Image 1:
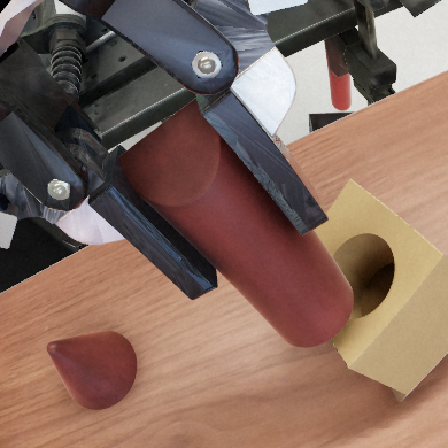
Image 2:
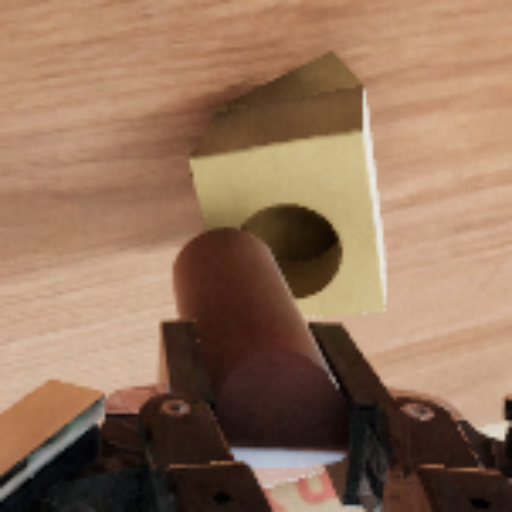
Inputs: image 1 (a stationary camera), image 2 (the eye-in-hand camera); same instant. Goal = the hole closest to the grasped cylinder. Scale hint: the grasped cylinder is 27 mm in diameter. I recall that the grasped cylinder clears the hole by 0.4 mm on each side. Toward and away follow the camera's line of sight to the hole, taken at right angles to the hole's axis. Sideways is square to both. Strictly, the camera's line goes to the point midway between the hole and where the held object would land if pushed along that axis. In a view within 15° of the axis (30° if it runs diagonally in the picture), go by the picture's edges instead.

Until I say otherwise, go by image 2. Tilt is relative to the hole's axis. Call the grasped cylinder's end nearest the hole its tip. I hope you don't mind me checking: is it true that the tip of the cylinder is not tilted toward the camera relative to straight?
Yes

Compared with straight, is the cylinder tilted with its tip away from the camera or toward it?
It's tilted with its tip away from the camera.

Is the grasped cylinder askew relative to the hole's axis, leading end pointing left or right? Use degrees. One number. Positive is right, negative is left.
-15

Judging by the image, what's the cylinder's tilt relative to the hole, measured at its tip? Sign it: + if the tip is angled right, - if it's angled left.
-15°

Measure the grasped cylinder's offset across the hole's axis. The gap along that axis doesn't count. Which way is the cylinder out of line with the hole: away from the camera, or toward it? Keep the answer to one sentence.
It is out of line away from the camera.

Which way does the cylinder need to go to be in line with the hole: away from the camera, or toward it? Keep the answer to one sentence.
It needs to go toward the camera.

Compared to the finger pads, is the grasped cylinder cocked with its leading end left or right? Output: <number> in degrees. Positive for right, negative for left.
-1
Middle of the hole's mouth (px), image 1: (357, 275)
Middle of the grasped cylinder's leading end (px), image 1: (314, 308)
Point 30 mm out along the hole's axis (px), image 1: (296, 235)
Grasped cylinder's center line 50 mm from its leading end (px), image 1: (225, 200)
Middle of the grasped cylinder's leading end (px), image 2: (223, 275)
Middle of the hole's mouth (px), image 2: (286, 253)
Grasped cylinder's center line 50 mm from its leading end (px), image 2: (255, 374)
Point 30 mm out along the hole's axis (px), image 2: (275, 310)
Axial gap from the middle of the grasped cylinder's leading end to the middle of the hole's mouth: 7.0 mm
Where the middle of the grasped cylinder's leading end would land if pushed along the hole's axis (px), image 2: (227, 263)
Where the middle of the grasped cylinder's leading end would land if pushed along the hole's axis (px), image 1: (327, 315)
